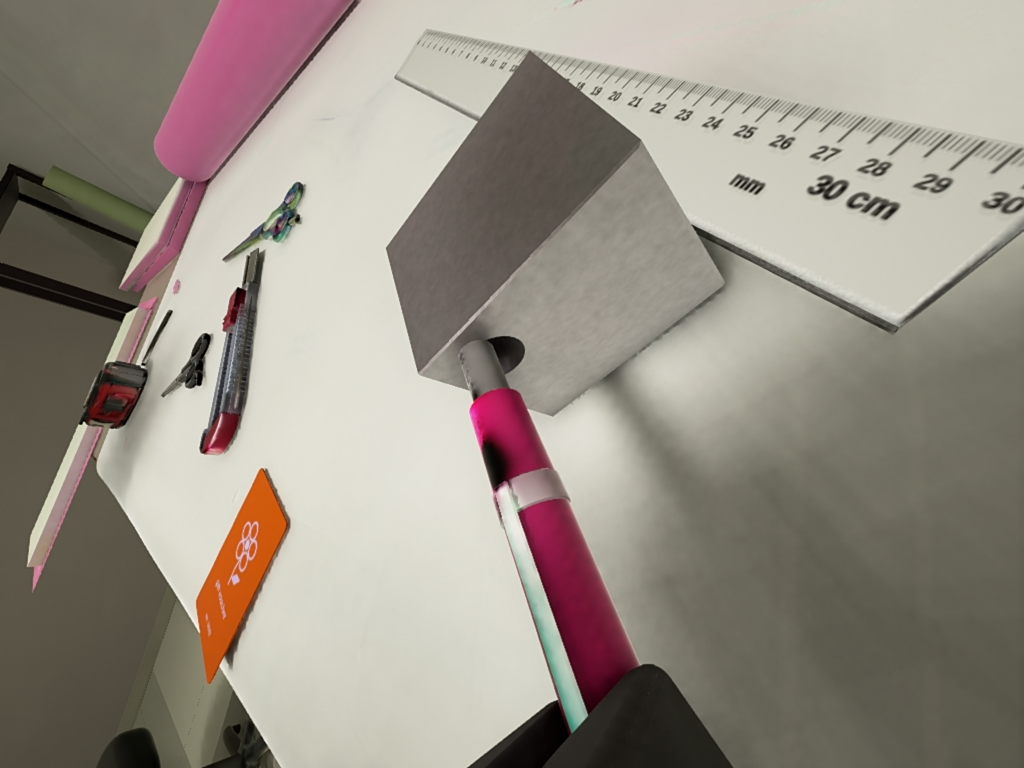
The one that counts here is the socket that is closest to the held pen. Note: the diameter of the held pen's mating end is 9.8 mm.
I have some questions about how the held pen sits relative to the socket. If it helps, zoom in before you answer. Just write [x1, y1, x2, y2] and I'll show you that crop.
[290, 240, 540, 490]
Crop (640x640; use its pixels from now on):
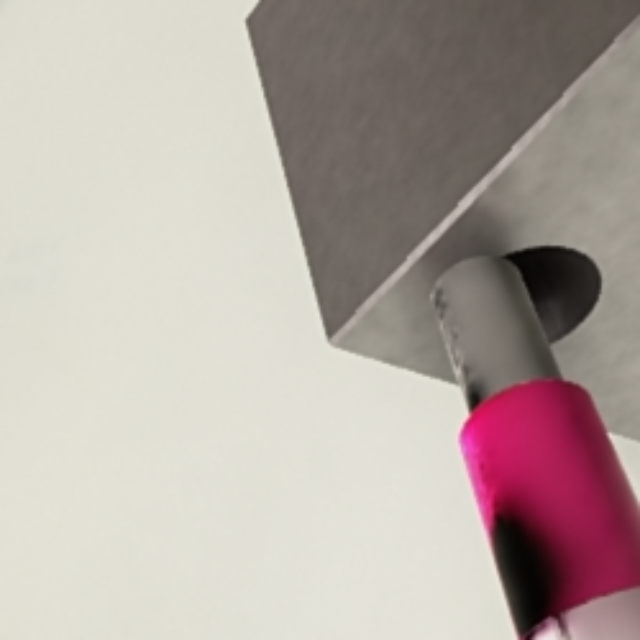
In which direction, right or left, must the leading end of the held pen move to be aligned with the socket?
Right
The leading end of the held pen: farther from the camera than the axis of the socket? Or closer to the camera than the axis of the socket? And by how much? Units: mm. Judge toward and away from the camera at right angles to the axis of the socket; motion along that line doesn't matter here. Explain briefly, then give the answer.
Leading end at (474, 284), socket at (525, 304)
Gap along the axis ≈ 0.2 mm
Pushed straight in, it lands at (473, 283)
Its miss has a component of 39.0 px closer to the camera
Scale that way ≈ 8.2 px/mm
Offset = 39.0 / 8.2 = 4.8 mm
Answer: Closer, 4.8 mm
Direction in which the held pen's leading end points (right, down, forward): [-0.32, -0.75, 0.58]
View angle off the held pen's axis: 48°
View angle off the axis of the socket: 52°
